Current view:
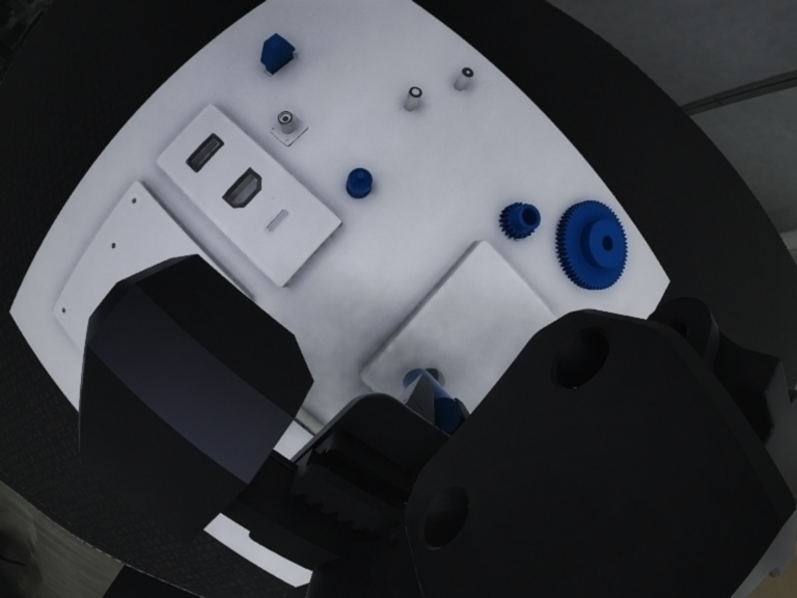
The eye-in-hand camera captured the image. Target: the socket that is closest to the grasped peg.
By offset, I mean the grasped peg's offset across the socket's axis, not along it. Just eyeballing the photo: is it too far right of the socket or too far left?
It's too far left.
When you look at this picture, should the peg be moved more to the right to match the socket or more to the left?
right
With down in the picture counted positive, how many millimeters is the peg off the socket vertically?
-3.4 mm
